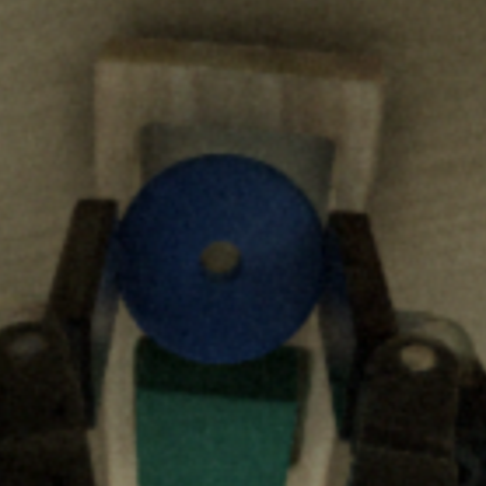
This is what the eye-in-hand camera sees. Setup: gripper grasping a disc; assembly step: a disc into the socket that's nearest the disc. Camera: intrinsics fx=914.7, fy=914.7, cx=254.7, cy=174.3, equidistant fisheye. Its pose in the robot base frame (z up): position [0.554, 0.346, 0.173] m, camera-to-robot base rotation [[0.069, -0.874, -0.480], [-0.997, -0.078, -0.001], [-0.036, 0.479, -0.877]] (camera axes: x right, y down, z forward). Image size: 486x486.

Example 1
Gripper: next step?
Tilt the disc's rear end 3 degrees left and 24 degrees to the far side, pivoting on its leading end. Move the disc 1.6 mm right. Then push it straight in.
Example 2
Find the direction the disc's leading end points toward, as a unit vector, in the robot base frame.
[-0.41, 0.07, -0.91]
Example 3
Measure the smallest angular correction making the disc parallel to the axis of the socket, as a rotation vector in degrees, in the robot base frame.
[-4, -24, 0]
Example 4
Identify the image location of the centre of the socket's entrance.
(232, 218)
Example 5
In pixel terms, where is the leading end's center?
(219, 252)
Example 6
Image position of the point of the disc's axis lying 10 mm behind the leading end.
(221, 261)
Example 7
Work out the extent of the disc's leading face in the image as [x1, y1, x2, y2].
[118, 150, 321, 350]
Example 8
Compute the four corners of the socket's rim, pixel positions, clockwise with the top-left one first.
(132, 120), (344, 137), (322, 305), (132, 290)
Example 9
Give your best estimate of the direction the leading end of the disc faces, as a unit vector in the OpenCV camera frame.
[-0.06, -0.09, 0.99]
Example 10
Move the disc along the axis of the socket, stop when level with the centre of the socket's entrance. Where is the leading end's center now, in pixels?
(224, 216)
